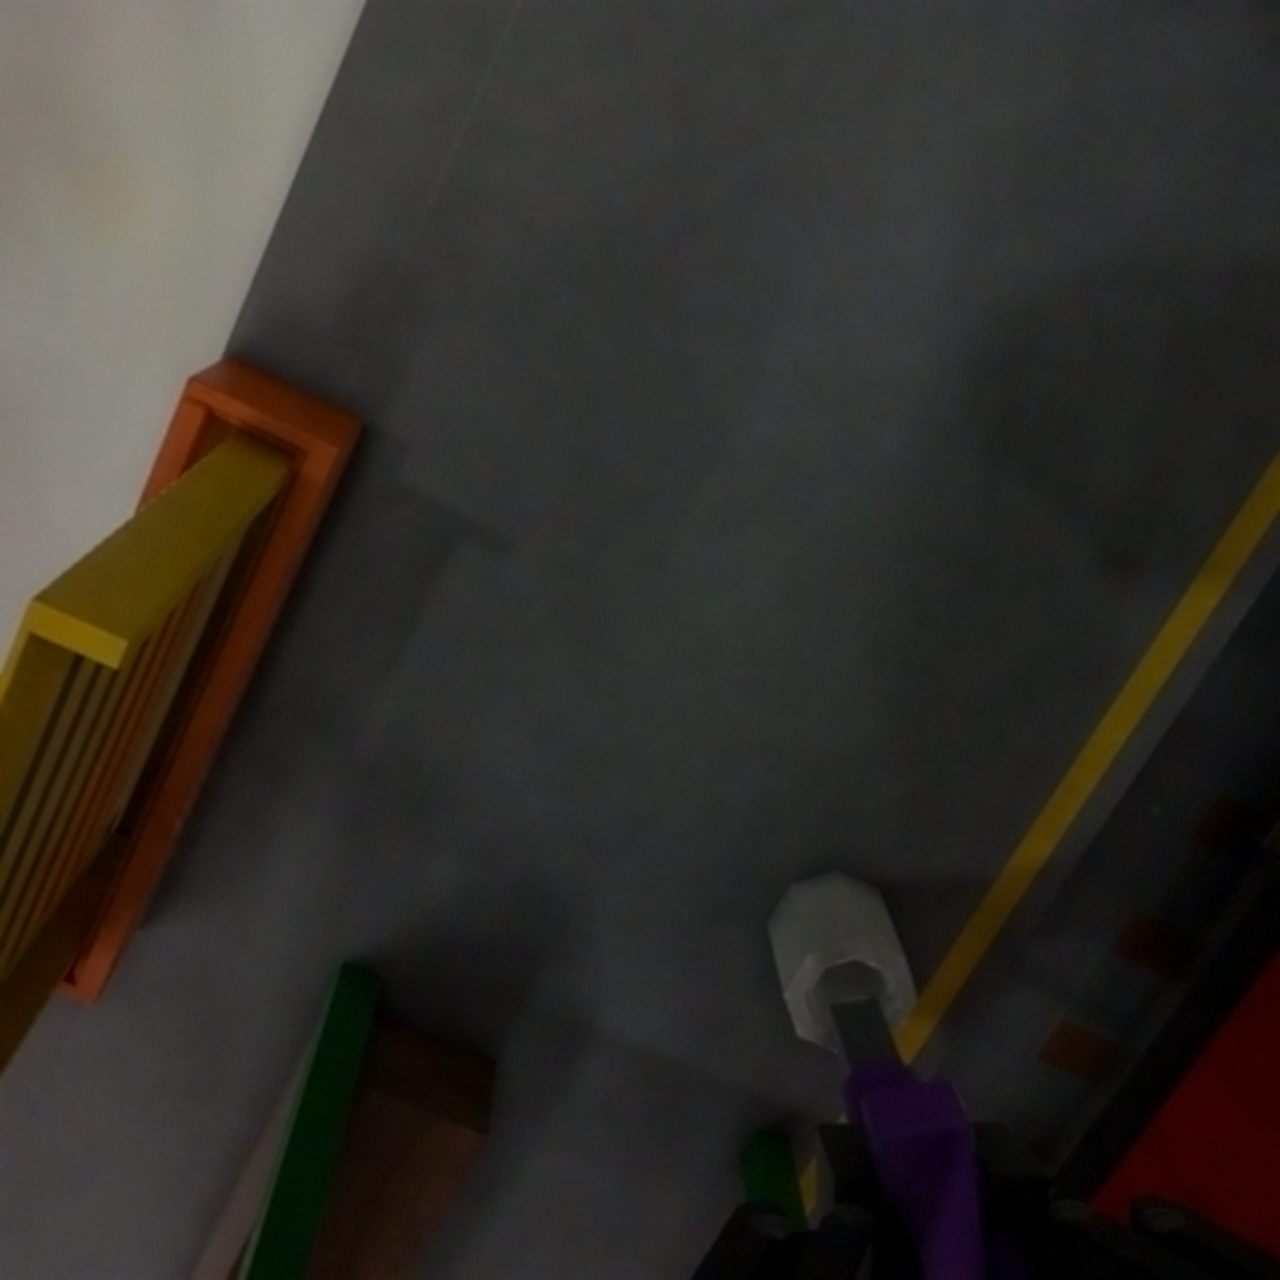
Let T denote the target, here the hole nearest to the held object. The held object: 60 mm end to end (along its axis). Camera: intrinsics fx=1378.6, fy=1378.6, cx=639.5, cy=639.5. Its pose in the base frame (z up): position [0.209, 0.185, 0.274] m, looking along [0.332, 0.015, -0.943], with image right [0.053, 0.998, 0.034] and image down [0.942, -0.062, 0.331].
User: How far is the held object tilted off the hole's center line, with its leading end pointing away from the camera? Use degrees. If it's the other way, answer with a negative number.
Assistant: +6
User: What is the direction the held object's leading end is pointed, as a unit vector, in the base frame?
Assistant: [0.10, 0.00, -0.99]
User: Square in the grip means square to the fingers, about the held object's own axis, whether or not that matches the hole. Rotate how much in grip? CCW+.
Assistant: -10°
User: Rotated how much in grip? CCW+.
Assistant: +10°
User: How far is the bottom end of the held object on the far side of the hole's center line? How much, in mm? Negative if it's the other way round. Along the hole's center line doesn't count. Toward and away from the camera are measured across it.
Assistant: -5
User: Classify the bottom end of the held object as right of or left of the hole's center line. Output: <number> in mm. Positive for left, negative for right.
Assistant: +1
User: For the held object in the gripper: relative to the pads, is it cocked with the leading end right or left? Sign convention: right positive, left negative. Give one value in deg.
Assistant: 0
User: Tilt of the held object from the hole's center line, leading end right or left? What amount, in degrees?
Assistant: 2° left
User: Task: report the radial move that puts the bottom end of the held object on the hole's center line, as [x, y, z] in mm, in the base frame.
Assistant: [4.4, 1.7, 0.0]
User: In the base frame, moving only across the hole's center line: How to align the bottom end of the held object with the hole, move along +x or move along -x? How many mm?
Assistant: 4 mm +x
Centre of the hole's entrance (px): (851, 998)
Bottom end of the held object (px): (852, 1013)
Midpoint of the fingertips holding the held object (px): (908, 1190)
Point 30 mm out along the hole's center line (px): (886, 1110)
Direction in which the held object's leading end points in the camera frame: [-0.03, -0.23, 0.97]
